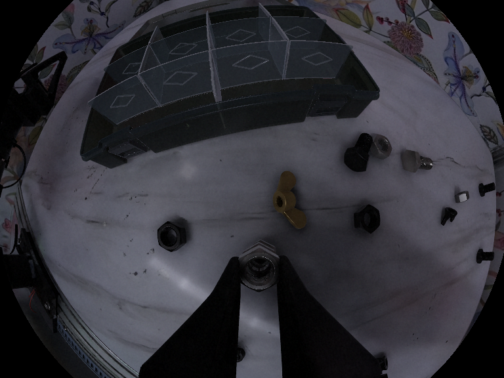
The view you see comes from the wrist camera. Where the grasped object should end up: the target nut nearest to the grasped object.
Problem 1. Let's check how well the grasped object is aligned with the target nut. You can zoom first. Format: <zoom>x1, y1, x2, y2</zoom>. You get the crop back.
<zoom>210, 220, 310, 320</zoom>
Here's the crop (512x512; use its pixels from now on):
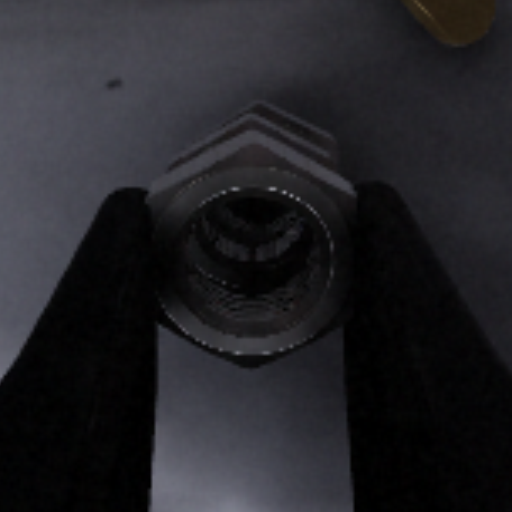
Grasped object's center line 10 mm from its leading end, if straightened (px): (251, 254)
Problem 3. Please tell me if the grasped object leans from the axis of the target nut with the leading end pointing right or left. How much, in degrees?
1° left
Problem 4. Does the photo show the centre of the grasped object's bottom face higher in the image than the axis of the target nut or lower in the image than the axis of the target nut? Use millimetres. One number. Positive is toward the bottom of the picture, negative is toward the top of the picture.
0
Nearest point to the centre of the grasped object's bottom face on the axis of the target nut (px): (252, 238)
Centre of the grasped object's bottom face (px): (250, 235)
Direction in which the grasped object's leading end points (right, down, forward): [0.02, 0.16, 0.99]
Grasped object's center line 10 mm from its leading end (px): (252, 258)
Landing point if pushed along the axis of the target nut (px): (250, 210)
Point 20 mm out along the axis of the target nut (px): (252, 245)
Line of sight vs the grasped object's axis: 15°
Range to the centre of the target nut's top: 12.9 cm
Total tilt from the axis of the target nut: 3°
